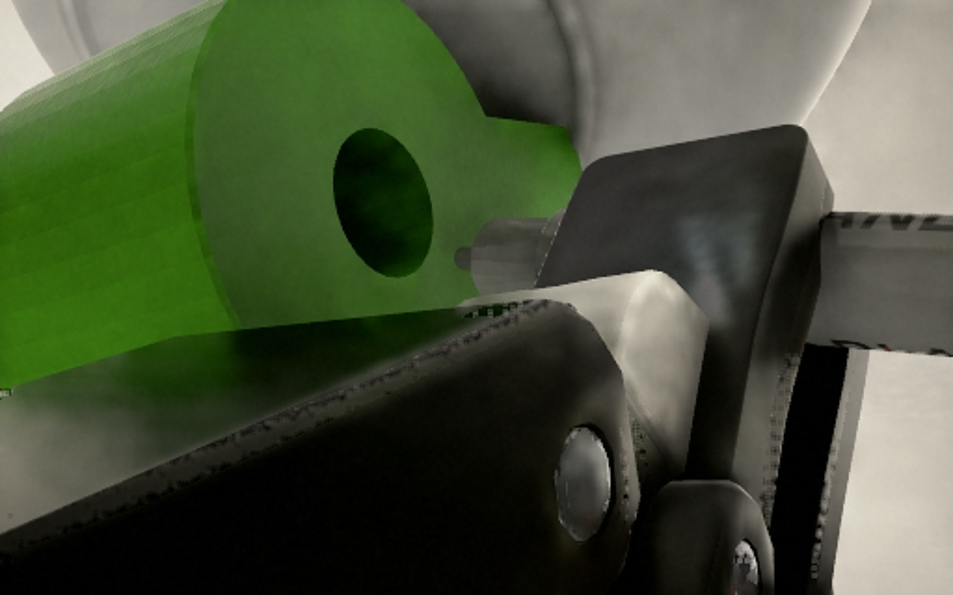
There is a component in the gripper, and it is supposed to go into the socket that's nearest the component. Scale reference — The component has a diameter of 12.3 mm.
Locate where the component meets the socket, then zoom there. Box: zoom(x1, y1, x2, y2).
zoom(110, 40, 590, 520)
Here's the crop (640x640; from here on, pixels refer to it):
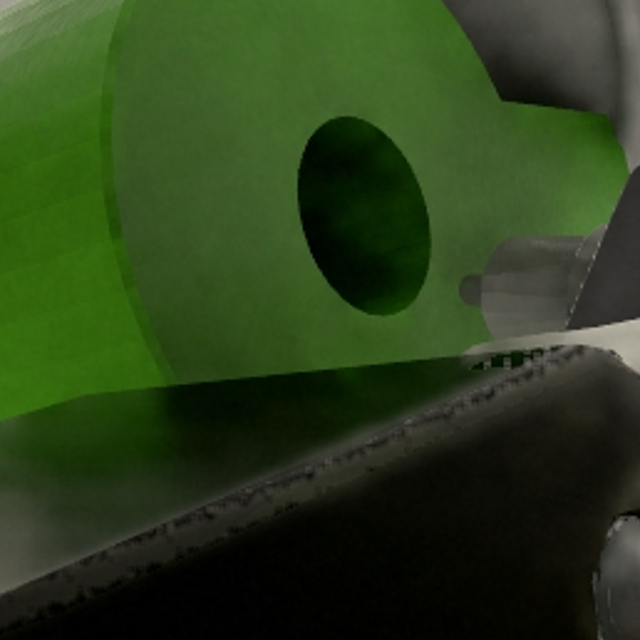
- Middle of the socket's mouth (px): (368, 216)
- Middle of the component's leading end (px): (462, 289)
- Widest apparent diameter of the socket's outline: 205 px
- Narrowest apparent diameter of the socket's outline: 125 px
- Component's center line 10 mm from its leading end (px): (550, 294)
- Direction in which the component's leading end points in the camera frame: [-0.73, -0.07, 0.68]
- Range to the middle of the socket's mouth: 11.7 cm
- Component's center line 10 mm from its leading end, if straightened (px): (559, 266)
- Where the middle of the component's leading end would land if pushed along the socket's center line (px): (432, 296)
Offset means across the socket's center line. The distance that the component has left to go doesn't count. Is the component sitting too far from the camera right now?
Yes
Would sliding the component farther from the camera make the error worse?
Yes
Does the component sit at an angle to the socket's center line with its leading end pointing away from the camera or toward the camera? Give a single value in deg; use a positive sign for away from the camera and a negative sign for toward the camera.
11
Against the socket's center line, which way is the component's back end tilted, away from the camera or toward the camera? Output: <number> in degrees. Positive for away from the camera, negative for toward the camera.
-11
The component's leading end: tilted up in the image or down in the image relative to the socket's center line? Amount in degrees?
Up, 11°
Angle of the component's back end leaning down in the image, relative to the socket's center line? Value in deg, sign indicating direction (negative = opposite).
11
